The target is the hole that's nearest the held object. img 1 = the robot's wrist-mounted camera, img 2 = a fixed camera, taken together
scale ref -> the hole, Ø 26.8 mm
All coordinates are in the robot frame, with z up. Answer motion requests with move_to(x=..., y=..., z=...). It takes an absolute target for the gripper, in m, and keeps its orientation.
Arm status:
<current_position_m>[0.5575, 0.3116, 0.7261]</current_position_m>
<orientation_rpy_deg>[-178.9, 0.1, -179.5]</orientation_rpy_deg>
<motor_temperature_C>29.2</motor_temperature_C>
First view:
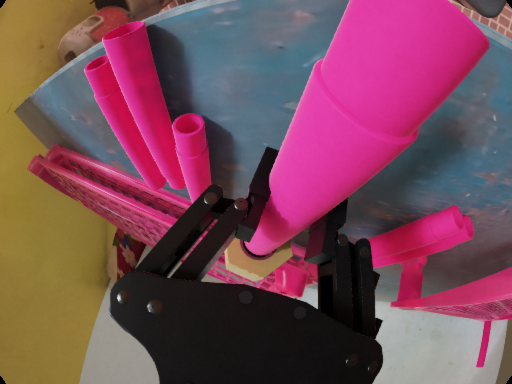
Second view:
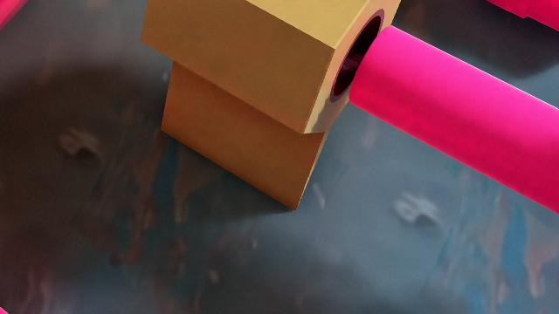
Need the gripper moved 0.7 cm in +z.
move_to(x=0.5575, y=0.3116, z=0.7331)
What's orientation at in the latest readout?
[-178.9, 0.1, -179.5]
